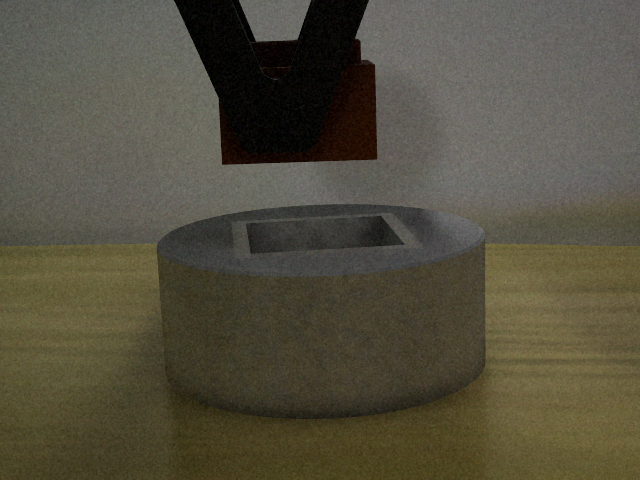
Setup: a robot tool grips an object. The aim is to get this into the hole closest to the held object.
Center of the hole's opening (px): (320, 233)
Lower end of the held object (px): (300, 153)
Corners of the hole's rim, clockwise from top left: (245, 223), (381, 215), (405, 244), (250, 253)
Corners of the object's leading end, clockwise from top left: (234, 147), (370, 142), (377, 159), (221, 164)
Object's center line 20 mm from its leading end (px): (297, 60)
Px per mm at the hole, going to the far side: 0.9
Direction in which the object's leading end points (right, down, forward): [0.03, 0.98, 0.20]
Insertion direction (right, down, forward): [0.04, 0.98, 0.21]
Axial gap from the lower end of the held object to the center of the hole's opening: 18.7 mm
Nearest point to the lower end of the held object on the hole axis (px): (317, 150)
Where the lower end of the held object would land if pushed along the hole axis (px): (304, 236)
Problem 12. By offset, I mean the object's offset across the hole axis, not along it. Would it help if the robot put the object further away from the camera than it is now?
Yes
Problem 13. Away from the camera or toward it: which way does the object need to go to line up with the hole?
away
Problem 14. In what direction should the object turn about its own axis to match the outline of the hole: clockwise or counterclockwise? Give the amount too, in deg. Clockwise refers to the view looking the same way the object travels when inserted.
Counterclockwise, 6°
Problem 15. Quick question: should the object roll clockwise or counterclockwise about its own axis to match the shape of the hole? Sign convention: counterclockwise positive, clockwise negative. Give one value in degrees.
6
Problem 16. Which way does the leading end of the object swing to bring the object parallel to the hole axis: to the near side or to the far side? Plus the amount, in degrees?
Far side, 1°
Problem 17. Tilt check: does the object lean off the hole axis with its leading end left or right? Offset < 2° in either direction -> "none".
none
